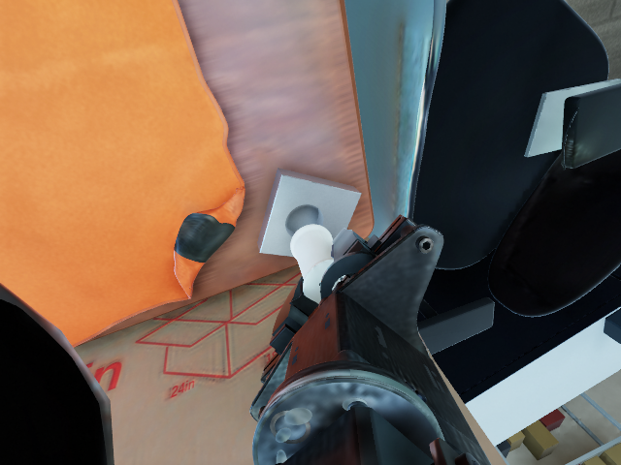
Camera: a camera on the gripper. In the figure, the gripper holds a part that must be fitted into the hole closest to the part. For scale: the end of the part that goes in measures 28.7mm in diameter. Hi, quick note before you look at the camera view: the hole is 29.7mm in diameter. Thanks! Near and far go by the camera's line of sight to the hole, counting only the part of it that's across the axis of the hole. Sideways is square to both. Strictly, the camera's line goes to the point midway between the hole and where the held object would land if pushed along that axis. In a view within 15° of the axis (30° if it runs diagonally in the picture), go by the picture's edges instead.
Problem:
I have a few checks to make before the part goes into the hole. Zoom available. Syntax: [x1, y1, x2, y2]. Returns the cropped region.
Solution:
[250, 200, 380, 330]
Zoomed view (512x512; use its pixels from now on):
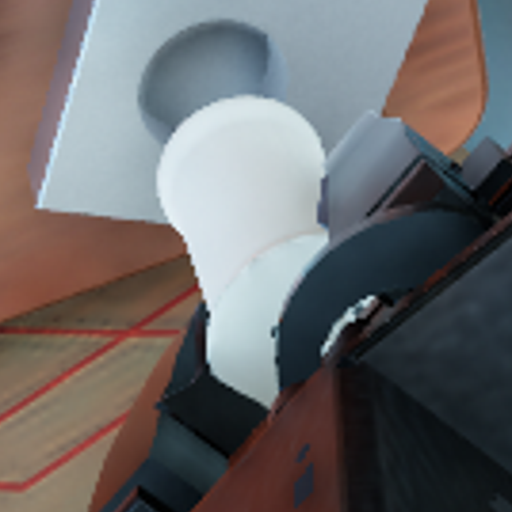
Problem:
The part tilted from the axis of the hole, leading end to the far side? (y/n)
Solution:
Yes
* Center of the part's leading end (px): x=240, y=172
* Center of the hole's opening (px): x=214, y=91
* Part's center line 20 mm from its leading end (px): x=267, y=228
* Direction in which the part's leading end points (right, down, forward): [-0.21, -0.40, 0.89]
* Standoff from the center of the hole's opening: 27.3 mm
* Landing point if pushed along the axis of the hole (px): x=200, y=98
